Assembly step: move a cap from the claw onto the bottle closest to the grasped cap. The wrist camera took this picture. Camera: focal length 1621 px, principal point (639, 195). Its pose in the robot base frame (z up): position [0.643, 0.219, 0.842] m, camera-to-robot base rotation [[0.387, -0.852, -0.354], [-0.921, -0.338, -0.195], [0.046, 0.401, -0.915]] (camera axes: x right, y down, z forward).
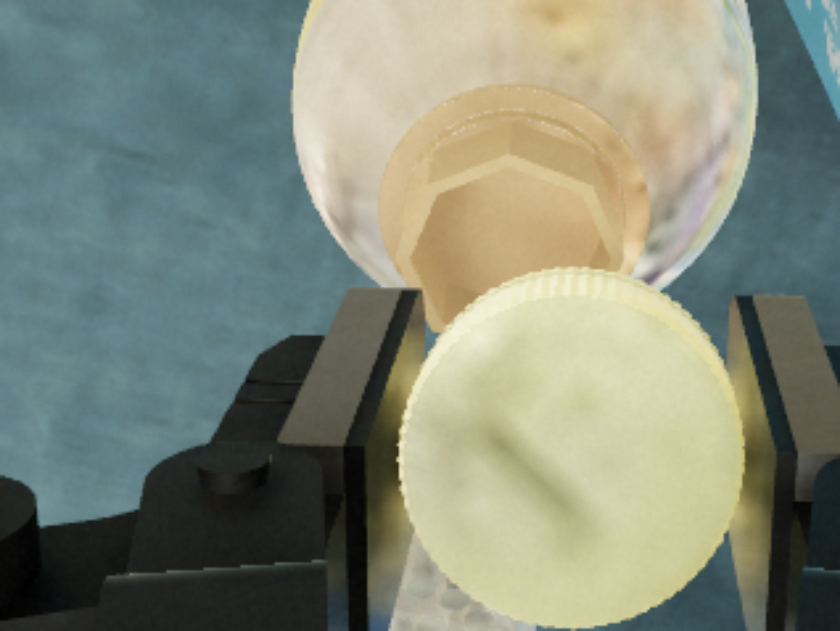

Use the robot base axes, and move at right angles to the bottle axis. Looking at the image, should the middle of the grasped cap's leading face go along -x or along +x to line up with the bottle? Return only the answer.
-x

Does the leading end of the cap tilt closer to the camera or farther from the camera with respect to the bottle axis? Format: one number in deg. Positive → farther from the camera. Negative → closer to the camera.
+19.8

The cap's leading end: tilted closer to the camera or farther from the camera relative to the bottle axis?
farther

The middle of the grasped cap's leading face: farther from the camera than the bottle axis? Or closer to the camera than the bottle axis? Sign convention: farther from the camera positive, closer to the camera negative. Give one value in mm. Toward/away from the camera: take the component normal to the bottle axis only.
+1.7

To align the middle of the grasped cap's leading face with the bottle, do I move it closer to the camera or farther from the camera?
closer

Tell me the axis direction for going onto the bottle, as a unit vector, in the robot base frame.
[0.00, 0.00, -1.00]

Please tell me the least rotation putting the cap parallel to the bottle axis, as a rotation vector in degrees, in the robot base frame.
[8, -18, 0]

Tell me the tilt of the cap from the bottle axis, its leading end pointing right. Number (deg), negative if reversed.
+1.0

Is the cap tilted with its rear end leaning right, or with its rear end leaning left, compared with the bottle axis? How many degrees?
1.0° left
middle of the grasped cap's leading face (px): (574, 428)
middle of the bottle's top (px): (510, 260)
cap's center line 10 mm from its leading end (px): (574, 452)
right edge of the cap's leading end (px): (737, 431)
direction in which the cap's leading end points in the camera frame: [-0.04, -0.07, 1.00]
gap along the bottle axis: 32.1 mm
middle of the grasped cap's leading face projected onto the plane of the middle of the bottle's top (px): (571, 275)
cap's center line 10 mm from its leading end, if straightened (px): (575, 489)
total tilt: 19.9°
